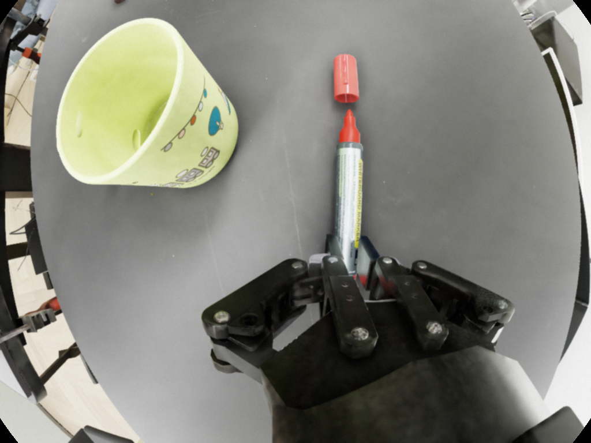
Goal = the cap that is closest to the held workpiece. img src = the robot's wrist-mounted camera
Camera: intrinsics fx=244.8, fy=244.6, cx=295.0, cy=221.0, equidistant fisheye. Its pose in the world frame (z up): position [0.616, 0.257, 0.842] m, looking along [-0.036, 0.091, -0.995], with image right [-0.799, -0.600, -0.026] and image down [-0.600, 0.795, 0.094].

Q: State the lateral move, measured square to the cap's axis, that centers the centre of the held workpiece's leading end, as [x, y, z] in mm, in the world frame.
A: [1.0, 0.7, -2.8]
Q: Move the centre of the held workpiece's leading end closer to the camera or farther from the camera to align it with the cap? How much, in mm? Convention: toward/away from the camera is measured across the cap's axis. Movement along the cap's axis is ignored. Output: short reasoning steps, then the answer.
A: Leading end at (349, 109), cap at (346, 98)
Gap along the axis ≈ 9.7 mm
Pushed straight in, it lands at (349, 97)
Its miss has a component of 1.4 px closer to the camera
Scale that way ≈ 0.54 px/mm
Offset = 1.4 / 0.54 = 2.6 mm
Final answer: Farther, 2.6 mm
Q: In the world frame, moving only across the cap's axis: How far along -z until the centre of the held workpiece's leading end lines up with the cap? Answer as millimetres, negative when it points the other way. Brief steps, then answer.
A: Move right ≈ -1.8 mm, along [-0.80, -0.57, 0.19]
Move farther from the camera ≈ 2.5 mm, along [-0.15, -0.11, -0.98]
z: -1.8 × 0.19 + 2.5 × -0.98 = -2.8 mm
Final answer: +2.8
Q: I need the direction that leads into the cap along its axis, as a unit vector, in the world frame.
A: [0.58, -0.81, 0.00]
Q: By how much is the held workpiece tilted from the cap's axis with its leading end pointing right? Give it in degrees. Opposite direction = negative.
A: 0
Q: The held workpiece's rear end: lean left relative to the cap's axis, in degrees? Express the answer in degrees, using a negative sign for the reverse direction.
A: 0
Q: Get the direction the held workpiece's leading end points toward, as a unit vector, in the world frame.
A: [0.57, -0.82, -0.02]
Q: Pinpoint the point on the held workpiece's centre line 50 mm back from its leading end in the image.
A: (349, 179)
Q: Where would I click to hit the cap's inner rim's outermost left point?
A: (336, 98)
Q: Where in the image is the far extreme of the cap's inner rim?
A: (346, 102)
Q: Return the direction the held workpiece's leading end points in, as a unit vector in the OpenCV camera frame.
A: [0.03, -1.00, -0.07]
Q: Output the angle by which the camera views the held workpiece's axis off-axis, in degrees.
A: 68°
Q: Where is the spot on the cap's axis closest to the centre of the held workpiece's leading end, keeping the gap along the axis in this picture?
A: (346, 110)
